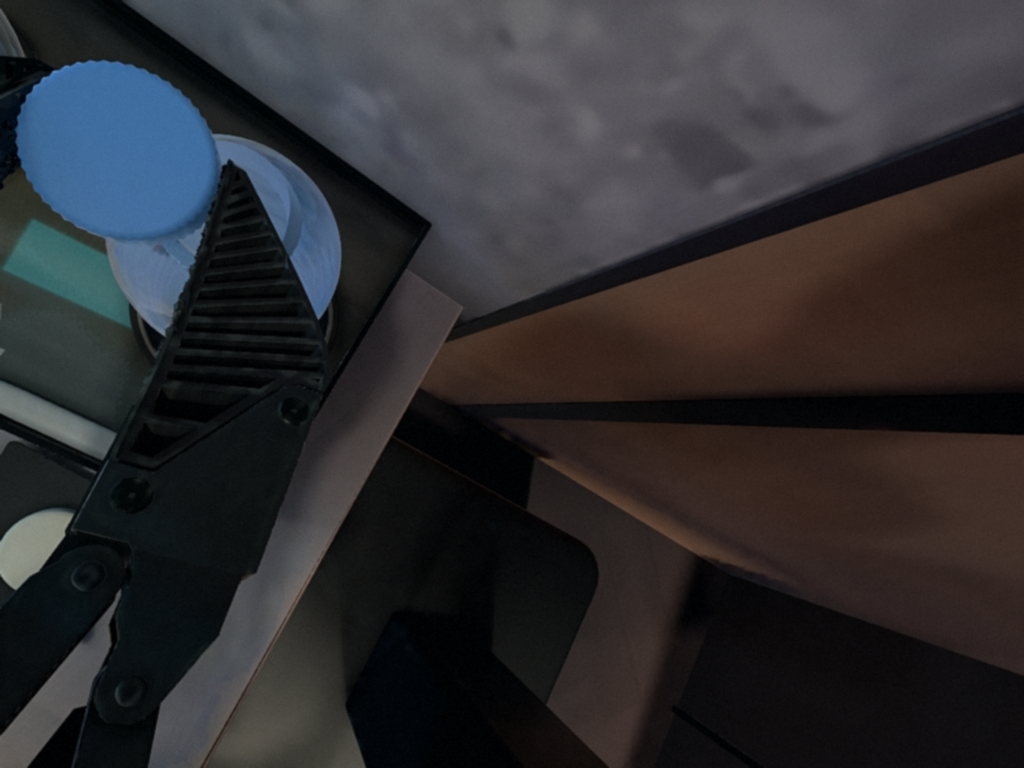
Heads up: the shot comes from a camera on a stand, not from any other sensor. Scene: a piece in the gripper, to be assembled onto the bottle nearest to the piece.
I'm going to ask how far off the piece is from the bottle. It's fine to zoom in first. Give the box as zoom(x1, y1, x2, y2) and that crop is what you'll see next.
zoom(0, 0, 480, 480)
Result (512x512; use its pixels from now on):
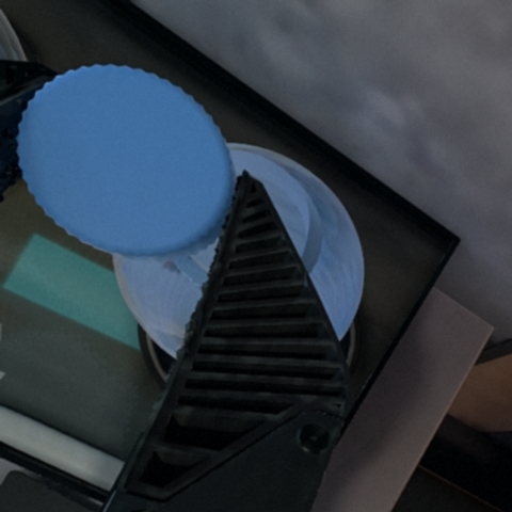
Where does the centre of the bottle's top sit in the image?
(243, 212)
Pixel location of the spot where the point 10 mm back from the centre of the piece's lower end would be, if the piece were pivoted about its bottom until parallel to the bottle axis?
(135, 156)
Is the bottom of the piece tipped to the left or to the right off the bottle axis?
right
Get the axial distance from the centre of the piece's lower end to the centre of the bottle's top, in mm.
6.3
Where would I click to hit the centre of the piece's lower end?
(145, 178)
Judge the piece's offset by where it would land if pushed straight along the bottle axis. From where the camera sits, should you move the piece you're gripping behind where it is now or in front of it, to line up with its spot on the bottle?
In front
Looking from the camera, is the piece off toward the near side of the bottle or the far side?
Far side
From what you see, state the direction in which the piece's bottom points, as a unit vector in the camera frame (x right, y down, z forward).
[-0.39, -0.14, 0.91]
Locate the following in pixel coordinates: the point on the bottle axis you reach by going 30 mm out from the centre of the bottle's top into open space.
(238, 150)
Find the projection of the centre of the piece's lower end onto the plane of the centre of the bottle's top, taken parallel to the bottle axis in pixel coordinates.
(151, 190)
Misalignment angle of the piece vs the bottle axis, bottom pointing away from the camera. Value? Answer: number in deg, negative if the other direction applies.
10
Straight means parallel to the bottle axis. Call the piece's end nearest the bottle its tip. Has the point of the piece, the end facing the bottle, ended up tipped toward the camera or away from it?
Away from it
